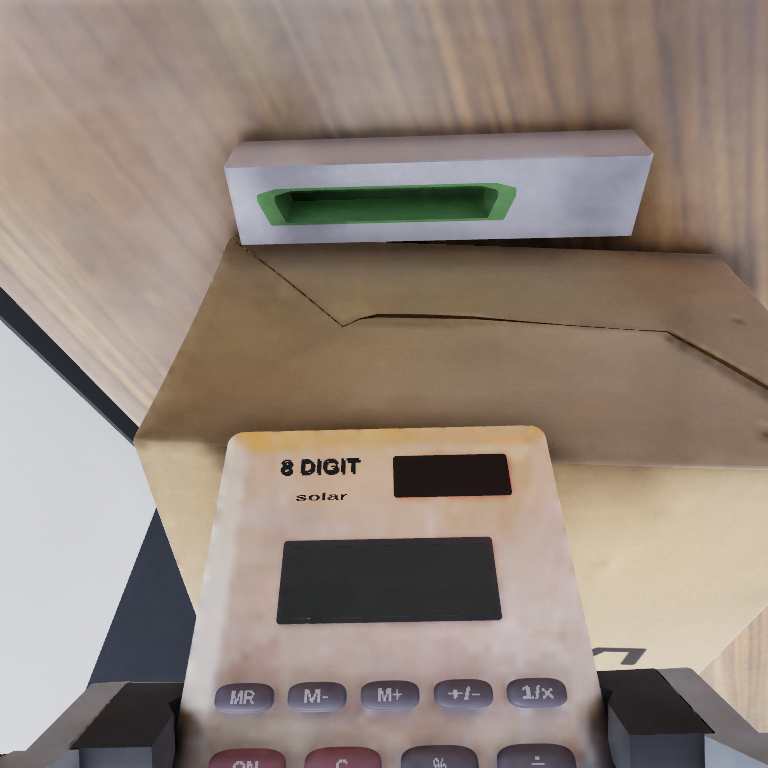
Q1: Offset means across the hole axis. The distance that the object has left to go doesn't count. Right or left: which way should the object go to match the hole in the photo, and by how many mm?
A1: Left, 2.1 mm

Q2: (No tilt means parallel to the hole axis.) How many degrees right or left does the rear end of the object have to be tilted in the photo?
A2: 3° left.

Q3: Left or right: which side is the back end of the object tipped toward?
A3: Right

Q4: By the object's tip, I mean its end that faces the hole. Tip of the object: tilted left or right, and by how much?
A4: Left by 3°

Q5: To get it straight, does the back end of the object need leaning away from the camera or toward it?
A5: Toward the camera

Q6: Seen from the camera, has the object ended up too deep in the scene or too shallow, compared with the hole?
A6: Too deep

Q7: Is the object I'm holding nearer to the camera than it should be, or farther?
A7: It's farther than it should be.

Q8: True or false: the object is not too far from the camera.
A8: False
